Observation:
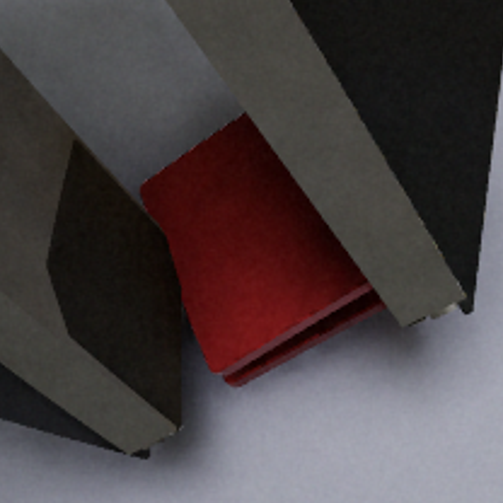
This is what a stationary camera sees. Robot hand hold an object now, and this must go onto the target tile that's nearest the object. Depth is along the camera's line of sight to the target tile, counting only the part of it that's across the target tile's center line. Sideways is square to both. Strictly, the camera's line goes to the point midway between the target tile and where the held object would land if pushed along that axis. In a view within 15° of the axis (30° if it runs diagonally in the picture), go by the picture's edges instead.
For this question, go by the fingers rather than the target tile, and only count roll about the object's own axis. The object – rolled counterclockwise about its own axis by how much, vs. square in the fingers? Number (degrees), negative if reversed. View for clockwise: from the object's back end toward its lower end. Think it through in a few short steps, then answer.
Across its lower end, its midline runs from (183, 281) to (372, 161)
Square in the fingers, that would run from (180, 272) to (376, 170)
So it's rolled about 5° counterclockwise
Final answer: 5
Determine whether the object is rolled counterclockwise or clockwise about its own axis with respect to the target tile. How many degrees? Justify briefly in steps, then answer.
Across its lower end, its midline runs from (183, 281) to (372, 161)
Matched to the target tile, that would run from (185, 285) to (370, 157)
So it's rolled about 2° clockwise
Final answer: Clockwise, 2°
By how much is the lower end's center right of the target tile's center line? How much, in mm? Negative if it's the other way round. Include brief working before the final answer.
Lower end at (273, 222), target tile at (277, 242)
Gap along the axis ≈ 6.3 mm
Pushed straight on, it lands at (284, 243)
Its miss has a component of 5.3 px right
Scale that way ≈ 8.44 px/mm
Offset = 5.3 / 8.44 = 0.6 mm
Final answer: 0.6
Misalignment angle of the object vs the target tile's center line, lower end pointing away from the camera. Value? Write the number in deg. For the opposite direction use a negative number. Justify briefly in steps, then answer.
Lower end at (273, 222)
10 mm back along its center line: (232, 195)
If it were straight, that would be at (254, 181)
The difference has a component of 0.4 px towards the camera
At about 8.55 px/mm, that's 0.4 / 8.55 = 0.0 mm
Its back end leans asin(0.0 / 10) = 0° that way
Final answer: 0
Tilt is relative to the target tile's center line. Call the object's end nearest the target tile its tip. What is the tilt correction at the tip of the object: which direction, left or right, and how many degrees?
Left, 15°
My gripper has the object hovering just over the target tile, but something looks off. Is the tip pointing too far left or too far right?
Too far right.
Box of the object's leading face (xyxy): [149, 76, 425, 379]
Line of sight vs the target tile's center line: 25°
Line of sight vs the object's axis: 30°
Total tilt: 15°
